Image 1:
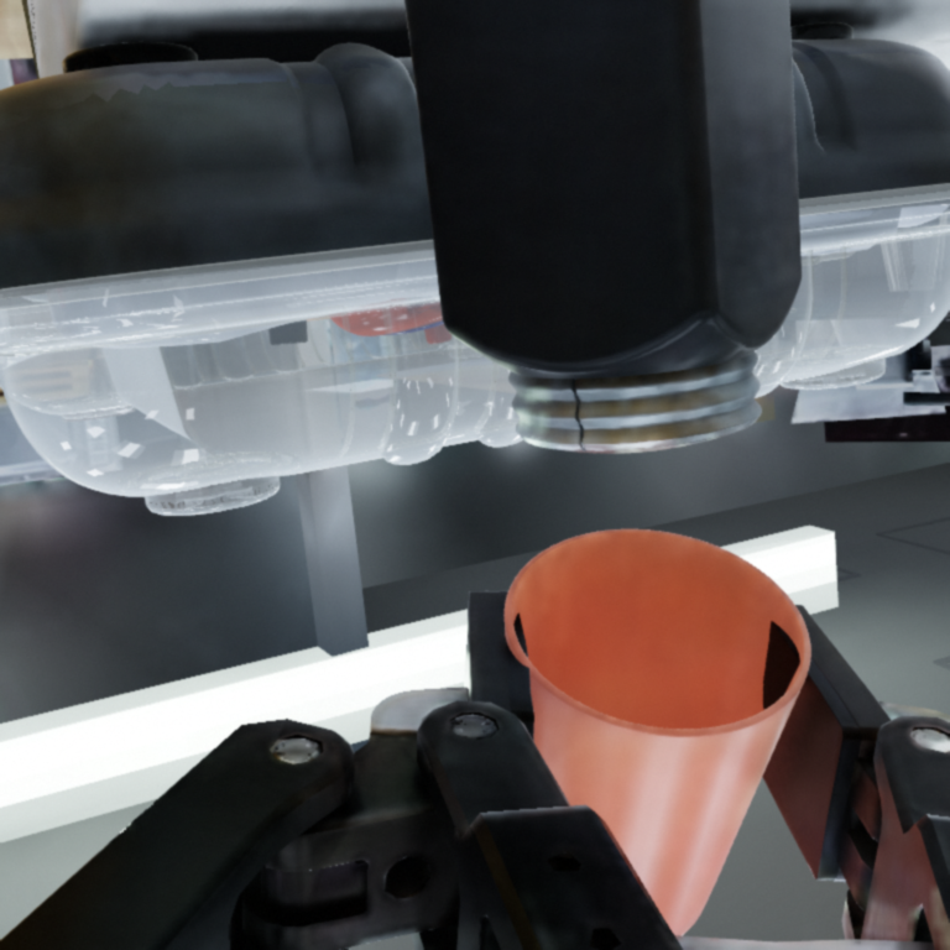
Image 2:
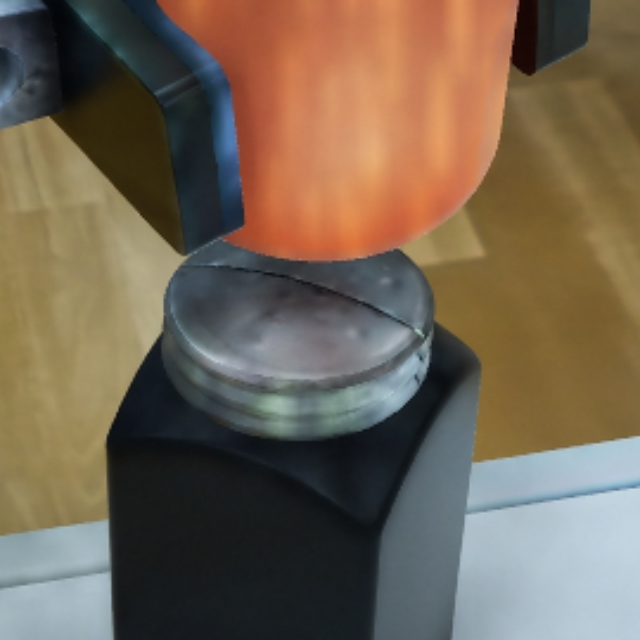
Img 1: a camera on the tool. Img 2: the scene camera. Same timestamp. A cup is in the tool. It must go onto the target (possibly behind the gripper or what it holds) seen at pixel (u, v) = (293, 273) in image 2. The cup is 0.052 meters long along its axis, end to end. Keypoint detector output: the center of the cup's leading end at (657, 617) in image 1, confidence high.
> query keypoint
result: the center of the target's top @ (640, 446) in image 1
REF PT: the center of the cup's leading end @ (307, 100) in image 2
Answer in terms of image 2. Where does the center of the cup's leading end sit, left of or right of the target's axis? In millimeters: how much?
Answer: right, 1.5 mm
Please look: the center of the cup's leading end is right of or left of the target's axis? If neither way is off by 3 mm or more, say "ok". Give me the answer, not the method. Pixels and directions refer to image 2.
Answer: ok
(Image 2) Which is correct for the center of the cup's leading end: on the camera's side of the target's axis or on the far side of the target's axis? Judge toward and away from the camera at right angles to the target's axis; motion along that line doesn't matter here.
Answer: camera's side
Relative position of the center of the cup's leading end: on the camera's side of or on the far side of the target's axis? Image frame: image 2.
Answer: camera's side
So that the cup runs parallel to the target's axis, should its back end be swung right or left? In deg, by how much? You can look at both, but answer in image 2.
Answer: left, 6 deg
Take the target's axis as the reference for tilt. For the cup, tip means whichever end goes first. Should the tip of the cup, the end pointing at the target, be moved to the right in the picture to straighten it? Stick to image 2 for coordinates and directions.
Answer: Yes
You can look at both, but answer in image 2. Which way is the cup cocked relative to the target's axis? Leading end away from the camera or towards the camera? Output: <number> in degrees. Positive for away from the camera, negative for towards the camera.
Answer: 23
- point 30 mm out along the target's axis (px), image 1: (658, 669)
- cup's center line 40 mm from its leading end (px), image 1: (621, 818)
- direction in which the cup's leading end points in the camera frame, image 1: [0.05, -0.83, -0.55]
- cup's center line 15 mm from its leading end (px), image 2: (323, 14)
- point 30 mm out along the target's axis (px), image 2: (293, 41)
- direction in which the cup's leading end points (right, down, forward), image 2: [-0.01, 0.45, 0.89]
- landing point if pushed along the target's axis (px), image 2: (306, 278)
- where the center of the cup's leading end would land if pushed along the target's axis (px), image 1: (643, 443)
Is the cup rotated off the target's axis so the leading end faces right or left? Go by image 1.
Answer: right
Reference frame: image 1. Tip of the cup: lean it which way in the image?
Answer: Left
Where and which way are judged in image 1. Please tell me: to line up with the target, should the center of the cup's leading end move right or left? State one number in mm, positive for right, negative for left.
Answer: -0.4
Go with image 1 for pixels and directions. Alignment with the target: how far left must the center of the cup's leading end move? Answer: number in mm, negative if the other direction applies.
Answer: 0.4
